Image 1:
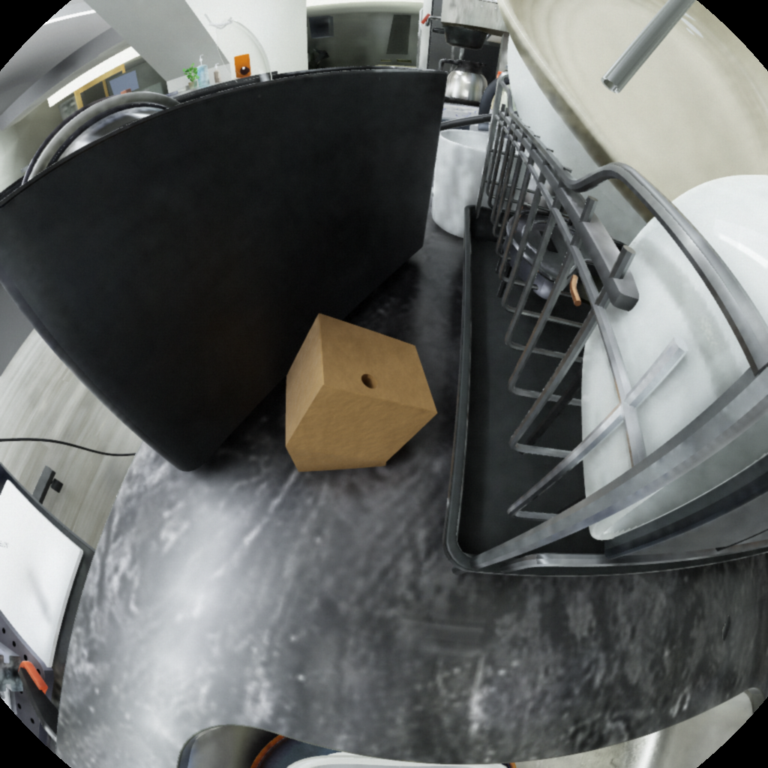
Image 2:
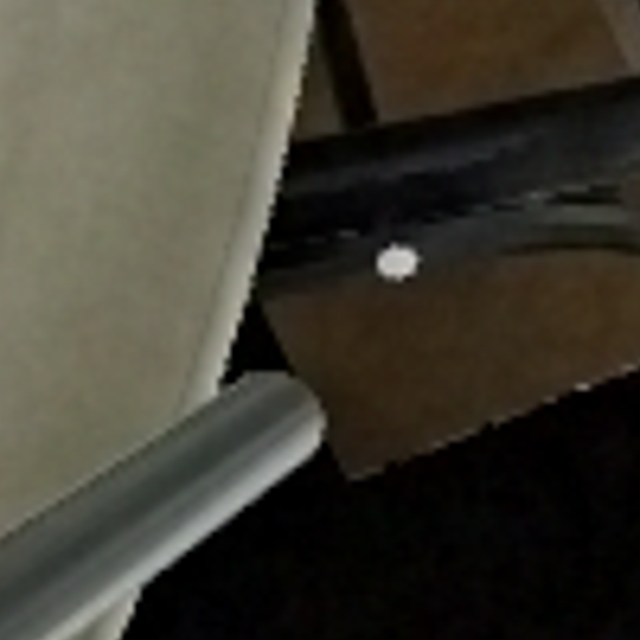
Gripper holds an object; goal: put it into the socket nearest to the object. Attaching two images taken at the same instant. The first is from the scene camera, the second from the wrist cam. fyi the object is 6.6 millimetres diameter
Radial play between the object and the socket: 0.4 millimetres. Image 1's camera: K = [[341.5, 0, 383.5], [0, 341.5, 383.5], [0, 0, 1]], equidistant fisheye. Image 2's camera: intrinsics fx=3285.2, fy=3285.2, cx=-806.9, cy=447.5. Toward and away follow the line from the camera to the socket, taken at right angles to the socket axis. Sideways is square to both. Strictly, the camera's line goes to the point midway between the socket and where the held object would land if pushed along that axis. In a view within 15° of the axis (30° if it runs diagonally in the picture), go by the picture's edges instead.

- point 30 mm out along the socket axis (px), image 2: (539, 215)

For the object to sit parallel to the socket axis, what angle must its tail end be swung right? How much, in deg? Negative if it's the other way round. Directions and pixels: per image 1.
-1
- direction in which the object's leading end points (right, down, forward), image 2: [0.53, -0.19, 0.83]
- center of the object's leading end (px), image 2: (271, 421)

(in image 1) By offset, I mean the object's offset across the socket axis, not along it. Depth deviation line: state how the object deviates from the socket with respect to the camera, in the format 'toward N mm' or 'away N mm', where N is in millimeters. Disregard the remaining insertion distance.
away 1.8 mm
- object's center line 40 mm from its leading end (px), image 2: (78, 556)
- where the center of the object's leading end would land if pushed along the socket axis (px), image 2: (569, 147)
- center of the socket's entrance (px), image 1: (369, 381)
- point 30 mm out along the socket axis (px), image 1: (412, 325)
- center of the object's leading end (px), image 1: (610, 85)
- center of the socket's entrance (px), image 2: (585, 170)
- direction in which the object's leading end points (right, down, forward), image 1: [-0.53, 0.64, 0.56]
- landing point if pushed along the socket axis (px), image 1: (375, 382)
